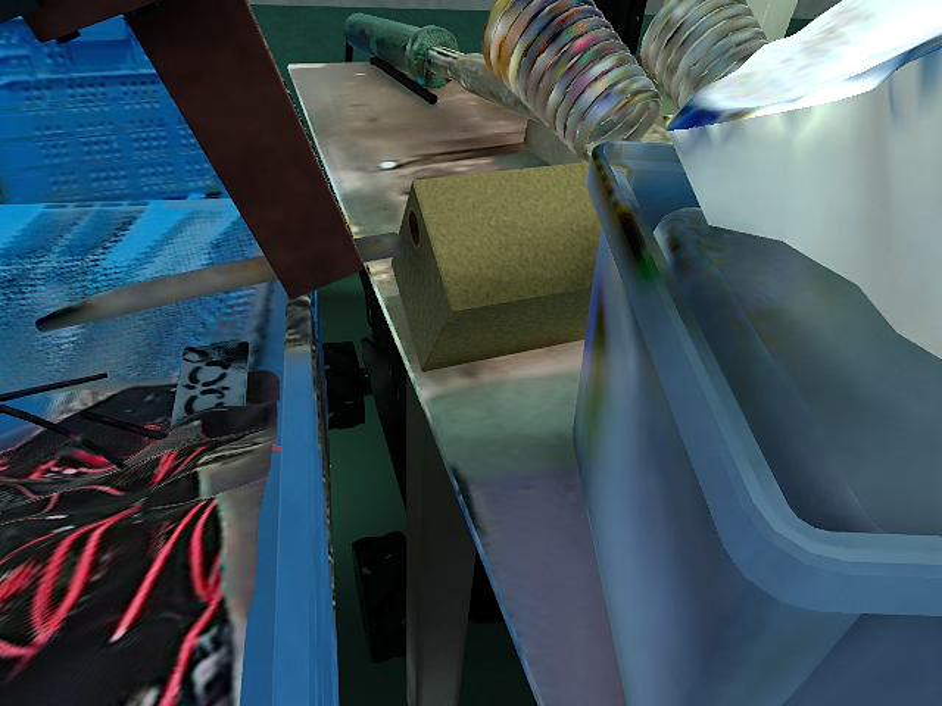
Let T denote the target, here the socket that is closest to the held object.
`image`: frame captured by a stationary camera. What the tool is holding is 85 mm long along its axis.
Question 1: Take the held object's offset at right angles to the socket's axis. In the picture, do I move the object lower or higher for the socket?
Move it higher in the picture.
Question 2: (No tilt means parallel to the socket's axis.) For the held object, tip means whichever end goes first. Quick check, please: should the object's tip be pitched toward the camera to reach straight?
No
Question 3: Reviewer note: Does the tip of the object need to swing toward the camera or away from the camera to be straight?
The tip needs to swing 3.0° away from the camera.
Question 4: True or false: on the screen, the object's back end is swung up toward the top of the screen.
False
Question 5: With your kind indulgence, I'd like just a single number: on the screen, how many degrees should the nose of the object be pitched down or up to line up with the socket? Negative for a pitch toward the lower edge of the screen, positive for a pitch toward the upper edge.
-4.1°
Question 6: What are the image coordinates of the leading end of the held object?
(401, 242)
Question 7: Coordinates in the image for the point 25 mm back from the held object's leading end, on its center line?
(304, 263)
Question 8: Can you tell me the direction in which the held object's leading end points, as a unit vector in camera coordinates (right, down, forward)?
[0.94, -0.24, 0.25]
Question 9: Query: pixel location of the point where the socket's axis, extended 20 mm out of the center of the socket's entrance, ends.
(336, 238)
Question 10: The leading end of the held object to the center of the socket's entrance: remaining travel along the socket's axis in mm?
3.4 mm
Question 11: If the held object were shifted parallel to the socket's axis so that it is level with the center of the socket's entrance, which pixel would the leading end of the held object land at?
(414, 241)
